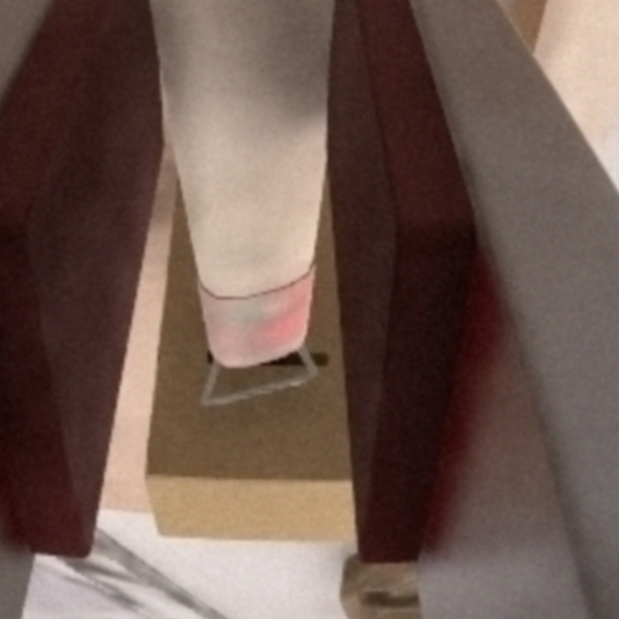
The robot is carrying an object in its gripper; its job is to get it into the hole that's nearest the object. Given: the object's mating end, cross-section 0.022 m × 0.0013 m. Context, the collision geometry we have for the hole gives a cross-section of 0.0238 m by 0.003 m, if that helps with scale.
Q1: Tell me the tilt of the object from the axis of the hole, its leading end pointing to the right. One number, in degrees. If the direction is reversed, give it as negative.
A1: 0.4
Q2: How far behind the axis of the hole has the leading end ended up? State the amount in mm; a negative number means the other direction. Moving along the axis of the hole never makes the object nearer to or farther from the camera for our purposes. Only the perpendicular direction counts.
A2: -9
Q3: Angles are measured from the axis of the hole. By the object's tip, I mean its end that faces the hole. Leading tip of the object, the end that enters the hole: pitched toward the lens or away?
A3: Away
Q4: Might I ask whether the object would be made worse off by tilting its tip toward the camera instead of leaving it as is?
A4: No
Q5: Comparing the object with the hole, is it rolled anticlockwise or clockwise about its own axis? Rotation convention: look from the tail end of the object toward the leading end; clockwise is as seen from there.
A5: Anticlockwise
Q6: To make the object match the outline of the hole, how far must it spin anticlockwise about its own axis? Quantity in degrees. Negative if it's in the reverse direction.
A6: -17.3
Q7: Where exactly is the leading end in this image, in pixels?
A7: (259, 391)
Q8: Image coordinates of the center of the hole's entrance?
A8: (267, 359)
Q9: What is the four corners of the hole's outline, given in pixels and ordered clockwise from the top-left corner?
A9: (205, 350), (329, 353), (329, 366), (204, 363)
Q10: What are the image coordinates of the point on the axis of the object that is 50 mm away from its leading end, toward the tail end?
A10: (257, 305)
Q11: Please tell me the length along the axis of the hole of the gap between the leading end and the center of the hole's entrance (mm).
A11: 3 mm
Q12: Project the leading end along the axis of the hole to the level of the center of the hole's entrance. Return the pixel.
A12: (259, 397)
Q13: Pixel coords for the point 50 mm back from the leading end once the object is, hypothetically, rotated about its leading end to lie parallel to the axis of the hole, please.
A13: (260, 233)
